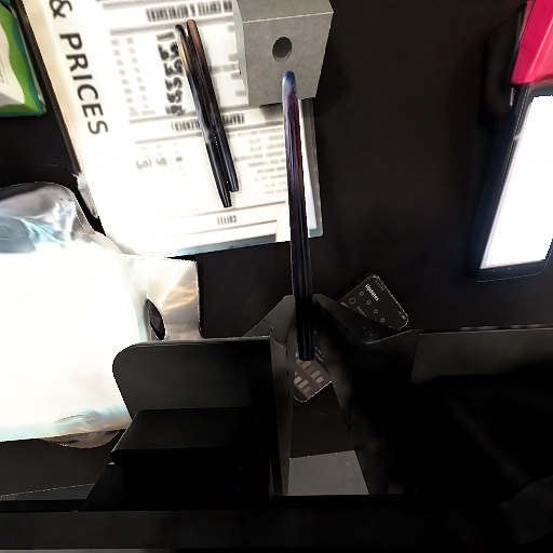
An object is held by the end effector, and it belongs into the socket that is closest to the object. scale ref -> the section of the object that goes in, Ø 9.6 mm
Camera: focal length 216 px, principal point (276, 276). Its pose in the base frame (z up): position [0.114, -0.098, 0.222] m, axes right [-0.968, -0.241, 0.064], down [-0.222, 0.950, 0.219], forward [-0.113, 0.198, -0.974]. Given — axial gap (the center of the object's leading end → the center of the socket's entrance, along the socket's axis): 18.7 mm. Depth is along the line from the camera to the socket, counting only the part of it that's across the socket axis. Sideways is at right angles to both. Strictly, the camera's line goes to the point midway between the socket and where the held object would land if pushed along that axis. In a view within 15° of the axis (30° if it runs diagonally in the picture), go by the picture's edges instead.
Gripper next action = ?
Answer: Tilt the object's rear end 11° to the right, pivoting on its leading end. Move the object 2.0 mm toward the viewer. Then push it straight in.

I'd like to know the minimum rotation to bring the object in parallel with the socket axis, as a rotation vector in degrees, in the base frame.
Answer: [4, -3, 10]

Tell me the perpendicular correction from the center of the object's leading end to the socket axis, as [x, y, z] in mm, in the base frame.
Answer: [0.1, -1.0, 2.0]

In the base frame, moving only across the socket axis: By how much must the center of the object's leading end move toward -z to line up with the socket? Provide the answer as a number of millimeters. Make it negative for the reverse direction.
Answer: -2.0

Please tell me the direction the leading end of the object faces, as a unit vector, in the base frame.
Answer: [0.24, -0.89, -0.38]
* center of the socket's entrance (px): (282, 50)
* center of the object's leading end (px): (288, 77)
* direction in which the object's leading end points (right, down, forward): [-0.04, -0.99, 0.17]
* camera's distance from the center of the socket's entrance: 19.5 cm
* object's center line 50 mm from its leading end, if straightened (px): (310, 144)
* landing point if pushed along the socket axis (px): (281, 54)
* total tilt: 11°
